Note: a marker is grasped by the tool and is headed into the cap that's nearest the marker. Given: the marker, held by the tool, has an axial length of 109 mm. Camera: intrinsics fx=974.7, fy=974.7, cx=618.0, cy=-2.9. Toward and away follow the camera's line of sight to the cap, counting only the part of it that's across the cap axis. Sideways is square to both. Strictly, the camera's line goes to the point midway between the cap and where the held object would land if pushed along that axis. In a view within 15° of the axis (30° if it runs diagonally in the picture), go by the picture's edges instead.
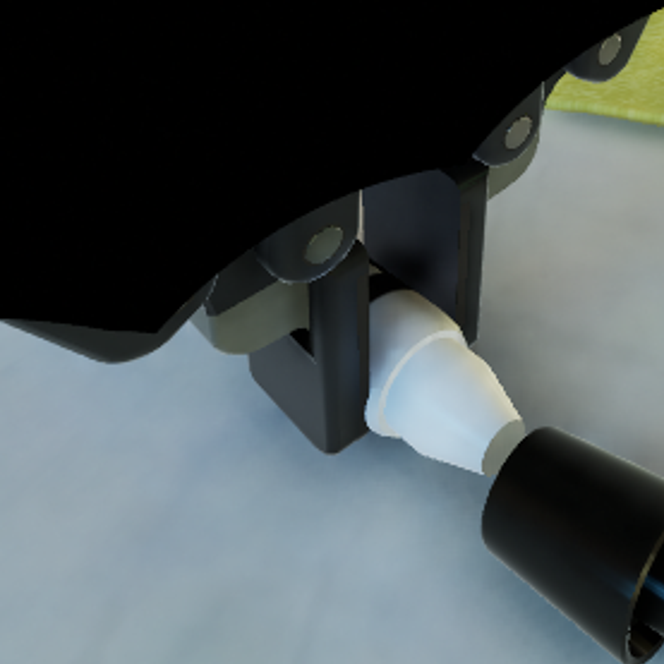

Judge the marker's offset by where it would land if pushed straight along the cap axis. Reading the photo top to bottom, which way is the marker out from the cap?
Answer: Toward the top

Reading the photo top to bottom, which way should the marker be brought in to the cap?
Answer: Toward the bottom

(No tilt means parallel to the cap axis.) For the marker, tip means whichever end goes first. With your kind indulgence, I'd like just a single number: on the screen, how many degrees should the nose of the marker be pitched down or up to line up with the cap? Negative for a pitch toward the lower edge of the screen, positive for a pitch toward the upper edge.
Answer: +6°
